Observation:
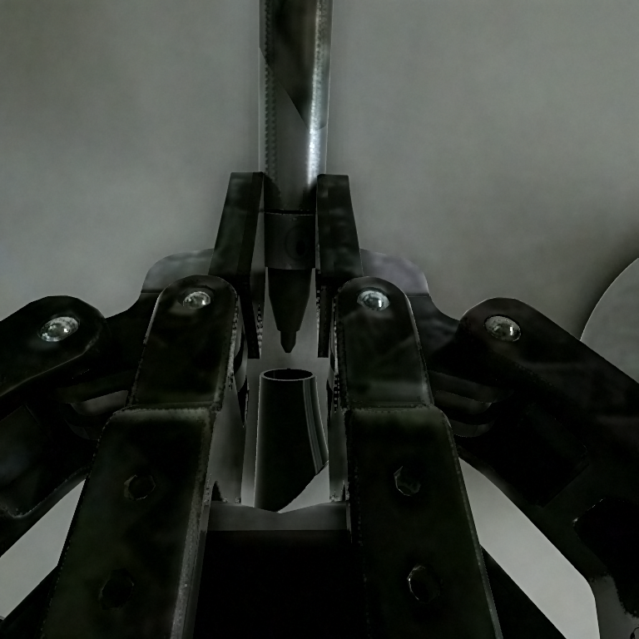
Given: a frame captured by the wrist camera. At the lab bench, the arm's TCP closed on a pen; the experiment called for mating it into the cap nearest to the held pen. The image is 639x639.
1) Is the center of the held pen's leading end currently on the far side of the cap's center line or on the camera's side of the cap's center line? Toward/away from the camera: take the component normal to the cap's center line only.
Camera's side
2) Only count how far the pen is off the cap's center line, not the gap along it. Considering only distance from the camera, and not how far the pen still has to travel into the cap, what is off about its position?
It is too close to the camera
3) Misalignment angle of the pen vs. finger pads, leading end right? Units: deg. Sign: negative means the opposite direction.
-1
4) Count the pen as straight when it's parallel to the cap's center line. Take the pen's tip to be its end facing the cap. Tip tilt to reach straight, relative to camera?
13° toward the camera.
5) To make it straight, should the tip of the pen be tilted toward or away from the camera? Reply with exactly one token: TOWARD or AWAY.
TOWARD
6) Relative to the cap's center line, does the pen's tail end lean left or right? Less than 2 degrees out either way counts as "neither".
neither
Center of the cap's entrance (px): (288, 374)
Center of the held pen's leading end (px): (287, 353)
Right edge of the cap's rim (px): (312, 374)
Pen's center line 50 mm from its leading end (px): (292, 148)
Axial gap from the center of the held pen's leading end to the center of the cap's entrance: 7 mm
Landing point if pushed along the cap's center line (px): (287, 380)
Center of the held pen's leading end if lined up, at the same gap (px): (288, 348)
